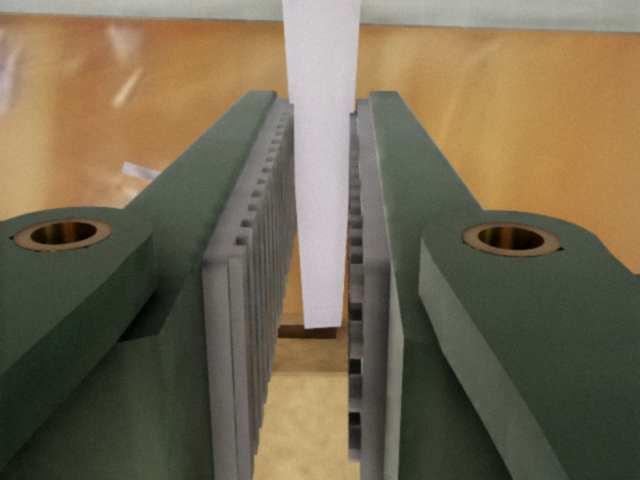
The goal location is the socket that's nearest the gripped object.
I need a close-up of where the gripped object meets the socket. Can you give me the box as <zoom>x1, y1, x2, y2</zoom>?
<zoom>210, 140, 450, 380</zoom>
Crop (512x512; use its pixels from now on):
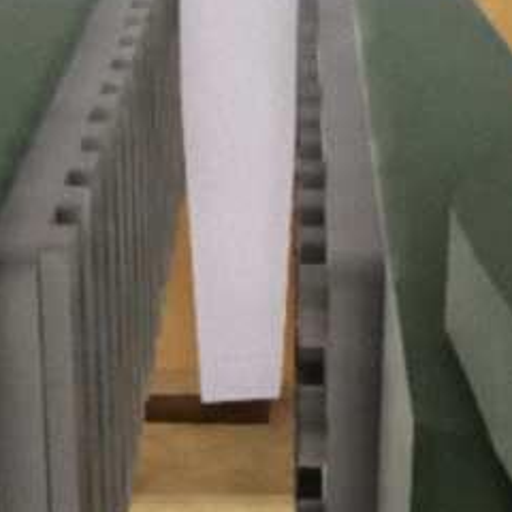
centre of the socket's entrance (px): [204, 409]
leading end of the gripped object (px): [241, 392]
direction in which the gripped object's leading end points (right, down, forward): [0.01, 0.94, 0.35]
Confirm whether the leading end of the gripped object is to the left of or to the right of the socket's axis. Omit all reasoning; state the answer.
right
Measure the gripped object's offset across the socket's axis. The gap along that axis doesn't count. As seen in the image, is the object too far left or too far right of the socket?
Too far right
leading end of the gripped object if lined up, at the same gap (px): [204, 403]
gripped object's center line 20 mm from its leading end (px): [238, 159]
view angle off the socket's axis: 67 degrees
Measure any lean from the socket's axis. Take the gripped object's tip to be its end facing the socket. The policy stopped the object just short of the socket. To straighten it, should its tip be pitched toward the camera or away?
Its tip should be pitched toward the camera.
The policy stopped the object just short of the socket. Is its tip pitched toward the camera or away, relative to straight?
Its tip is pitched away from the camera.
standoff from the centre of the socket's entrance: 0 mm
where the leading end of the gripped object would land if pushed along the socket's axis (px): [241, 397]
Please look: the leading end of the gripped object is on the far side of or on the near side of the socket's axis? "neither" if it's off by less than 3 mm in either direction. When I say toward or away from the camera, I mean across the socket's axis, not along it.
neither
